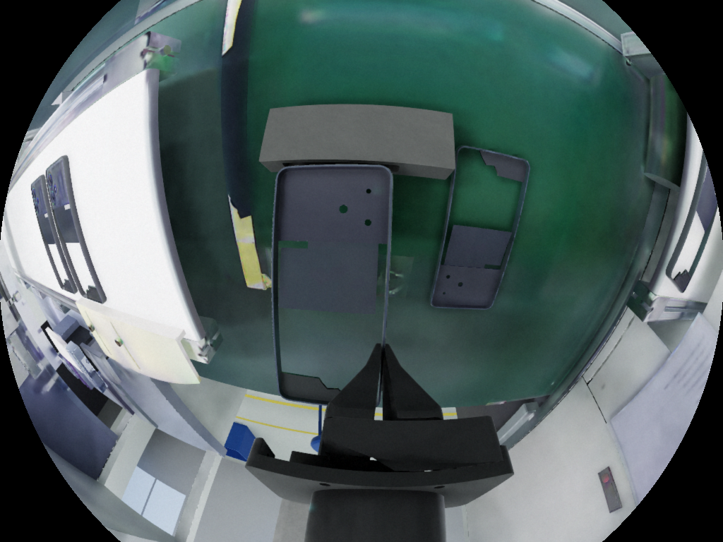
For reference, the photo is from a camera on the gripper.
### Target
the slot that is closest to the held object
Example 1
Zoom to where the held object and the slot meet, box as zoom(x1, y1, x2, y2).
zoom(240, 110, 610, 480)
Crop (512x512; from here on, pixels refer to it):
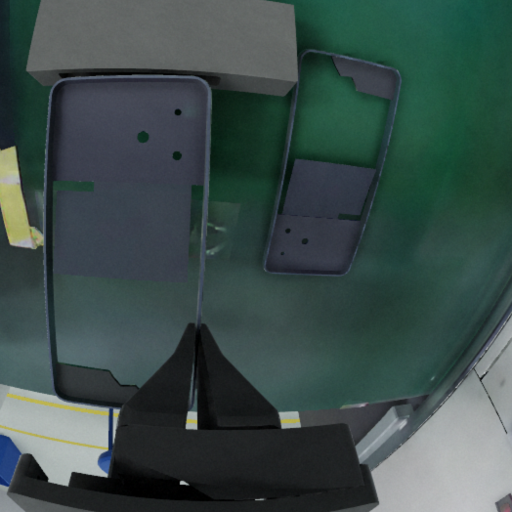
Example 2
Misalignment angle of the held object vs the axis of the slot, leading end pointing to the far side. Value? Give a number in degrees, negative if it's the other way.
-2.3
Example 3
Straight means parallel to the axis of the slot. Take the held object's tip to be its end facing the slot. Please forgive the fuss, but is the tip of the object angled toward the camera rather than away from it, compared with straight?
Yes
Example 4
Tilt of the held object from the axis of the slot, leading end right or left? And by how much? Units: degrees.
1.8 degrees left
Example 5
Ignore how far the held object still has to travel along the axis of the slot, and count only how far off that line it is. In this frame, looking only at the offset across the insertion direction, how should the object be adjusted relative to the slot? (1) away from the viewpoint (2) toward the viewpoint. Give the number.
1
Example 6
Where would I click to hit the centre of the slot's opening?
(138, 77)
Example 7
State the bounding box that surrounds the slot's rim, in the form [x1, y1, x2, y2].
[57, 73, 221, 85]
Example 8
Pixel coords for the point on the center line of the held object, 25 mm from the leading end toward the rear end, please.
(126, 127)
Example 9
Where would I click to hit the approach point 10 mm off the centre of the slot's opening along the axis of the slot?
(136, 95)
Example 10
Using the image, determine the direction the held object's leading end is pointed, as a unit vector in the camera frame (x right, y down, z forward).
[0.04, -1.00, -0.08]
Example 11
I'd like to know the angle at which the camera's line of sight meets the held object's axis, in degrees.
70.5
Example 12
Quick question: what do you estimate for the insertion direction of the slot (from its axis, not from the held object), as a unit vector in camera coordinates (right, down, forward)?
[0.07, -1.00, -0.03]
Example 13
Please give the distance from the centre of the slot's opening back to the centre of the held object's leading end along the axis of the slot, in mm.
4.2
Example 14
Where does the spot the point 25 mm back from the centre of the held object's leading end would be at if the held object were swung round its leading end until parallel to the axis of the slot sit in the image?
(124, 127)
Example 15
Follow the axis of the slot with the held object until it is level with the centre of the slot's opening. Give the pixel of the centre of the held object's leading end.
(130, 68)
